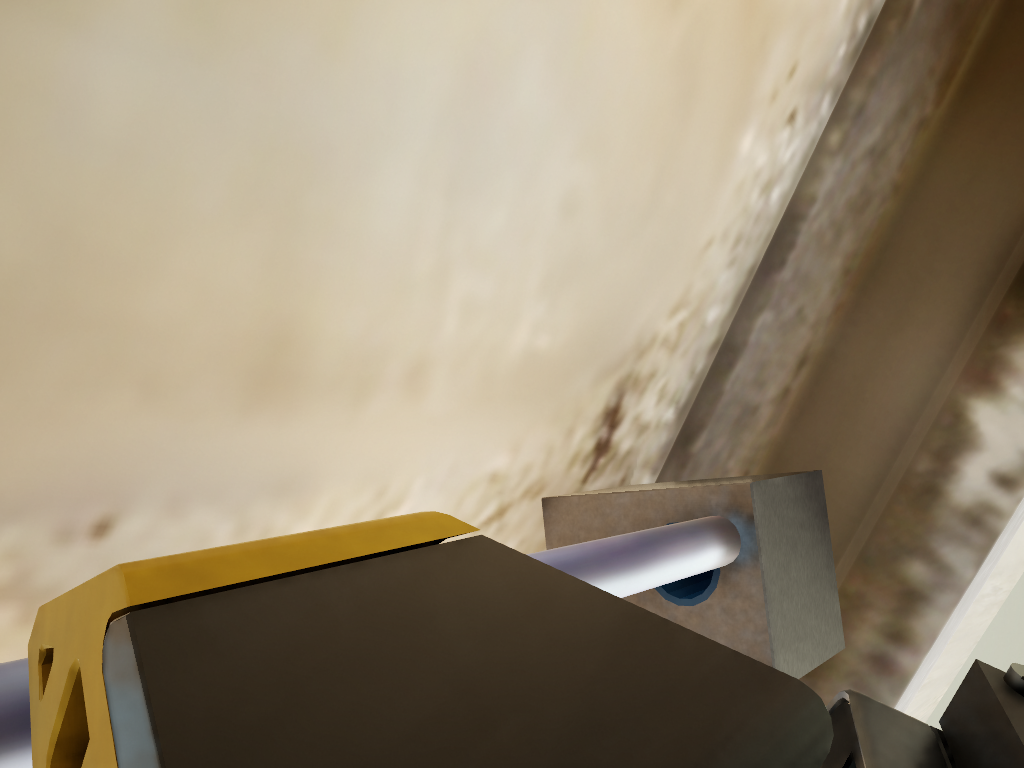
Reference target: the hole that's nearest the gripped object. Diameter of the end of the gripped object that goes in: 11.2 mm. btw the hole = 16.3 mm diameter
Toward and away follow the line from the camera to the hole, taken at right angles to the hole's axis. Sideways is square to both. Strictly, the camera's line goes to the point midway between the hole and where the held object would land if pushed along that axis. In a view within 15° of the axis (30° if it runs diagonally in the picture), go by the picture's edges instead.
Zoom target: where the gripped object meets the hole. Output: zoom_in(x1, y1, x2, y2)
zoom_in(590, 420, 820, 650)
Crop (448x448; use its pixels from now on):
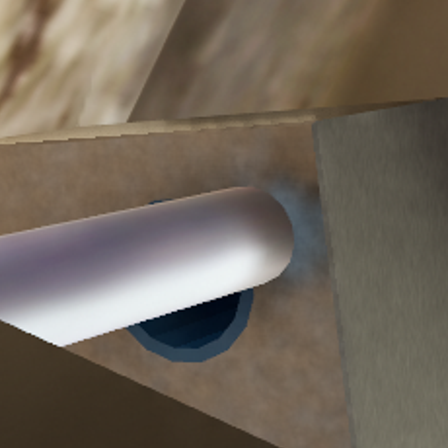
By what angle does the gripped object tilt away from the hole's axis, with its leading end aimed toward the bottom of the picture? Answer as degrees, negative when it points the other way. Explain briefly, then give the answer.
Leading end at (248, 235)
30 mm back along its center line: (118, 269)
If it were straight, that would be at (120, 271)
The difference has a component of 2.6 px toward the top of the picture
At about 9.97 px/mm, that's 2.6 / 9.97 = 0.3 mm
Its tail end leans asin(0.3 / 30) = 1° that way, so its leading end points toward the bottom of the picture
Answer: 1
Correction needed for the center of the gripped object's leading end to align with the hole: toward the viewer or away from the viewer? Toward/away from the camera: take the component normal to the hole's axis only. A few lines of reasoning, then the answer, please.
Leading end at (248, 235), hole at (178, 280)
Gap along the axis ≈ 3.2 mm
Pushed straight in, it lands at (260, 231)
Its miss has a component of 93.6 px toward the viewer
Scale that way ≈ 7.46 px/mm
Offset = 93.6 / 7.46 = 12.5 mm
Answer: Away
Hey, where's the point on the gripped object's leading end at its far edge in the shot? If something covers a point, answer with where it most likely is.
(207, 247)
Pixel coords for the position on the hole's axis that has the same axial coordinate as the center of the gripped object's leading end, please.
(165, 284)
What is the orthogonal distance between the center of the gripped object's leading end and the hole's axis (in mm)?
12.8
